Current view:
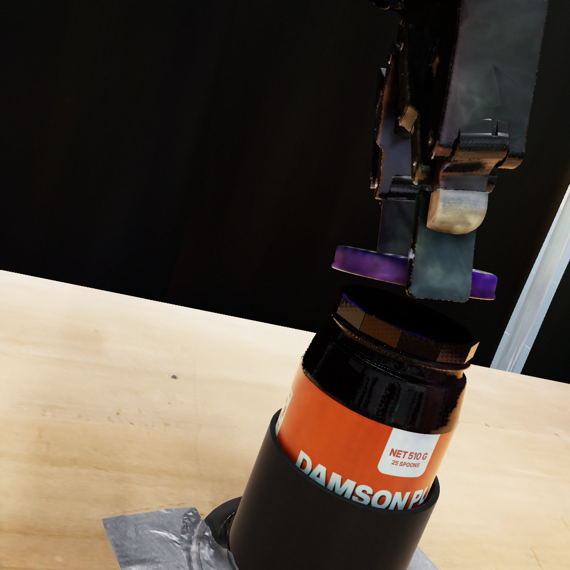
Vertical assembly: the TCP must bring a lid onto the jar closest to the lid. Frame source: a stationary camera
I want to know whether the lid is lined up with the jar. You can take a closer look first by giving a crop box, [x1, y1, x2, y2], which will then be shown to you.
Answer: [250, 150, 550, 450]
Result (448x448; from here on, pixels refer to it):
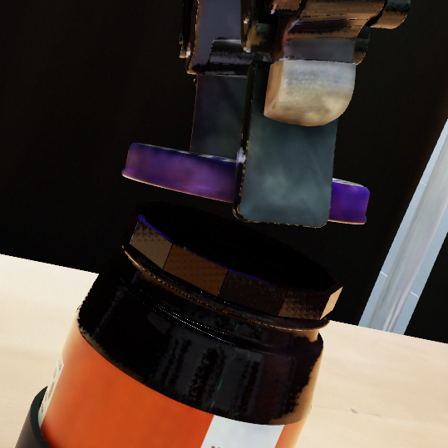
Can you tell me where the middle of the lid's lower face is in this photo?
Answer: [240, 197]
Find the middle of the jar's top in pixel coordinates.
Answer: [236, 244]
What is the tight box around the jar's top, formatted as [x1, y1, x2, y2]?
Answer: [135, 201, 341, 293]
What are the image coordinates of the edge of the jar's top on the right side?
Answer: [342, 285]
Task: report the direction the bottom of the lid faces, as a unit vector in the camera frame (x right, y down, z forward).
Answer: [-0.19, 0.98, 0.09]
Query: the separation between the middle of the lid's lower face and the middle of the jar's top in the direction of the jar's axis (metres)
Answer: 0.0122 m
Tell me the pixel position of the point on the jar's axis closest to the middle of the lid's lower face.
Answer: [253, 203]
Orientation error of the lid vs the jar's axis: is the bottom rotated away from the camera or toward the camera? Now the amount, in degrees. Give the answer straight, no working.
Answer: toward, 7 degrees
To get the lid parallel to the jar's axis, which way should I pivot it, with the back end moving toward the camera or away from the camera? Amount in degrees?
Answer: toward, 7 degrees
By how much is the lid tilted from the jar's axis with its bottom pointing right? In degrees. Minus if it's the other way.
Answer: 10
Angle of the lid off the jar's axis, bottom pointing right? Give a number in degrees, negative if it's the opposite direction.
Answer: 10
